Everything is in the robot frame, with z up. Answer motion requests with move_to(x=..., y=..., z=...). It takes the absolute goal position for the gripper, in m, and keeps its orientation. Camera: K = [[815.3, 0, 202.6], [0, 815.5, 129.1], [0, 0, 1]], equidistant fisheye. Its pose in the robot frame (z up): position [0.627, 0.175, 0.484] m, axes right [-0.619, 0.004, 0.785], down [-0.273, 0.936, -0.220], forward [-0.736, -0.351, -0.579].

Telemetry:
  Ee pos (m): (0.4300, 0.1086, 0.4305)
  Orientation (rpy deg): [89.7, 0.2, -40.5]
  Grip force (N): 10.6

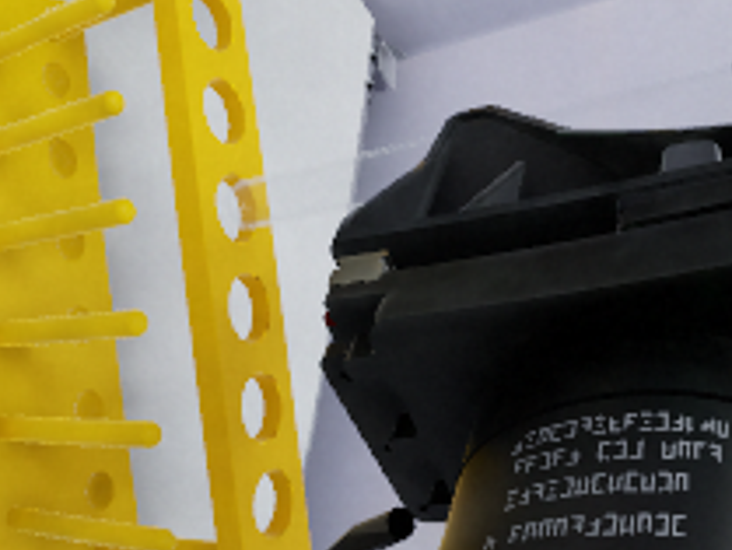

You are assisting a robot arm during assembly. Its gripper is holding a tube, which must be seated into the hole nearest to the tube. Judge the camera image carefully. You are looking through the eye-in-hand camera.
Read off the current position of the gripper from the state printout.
(0.4300, 0.1086, 0.4305)
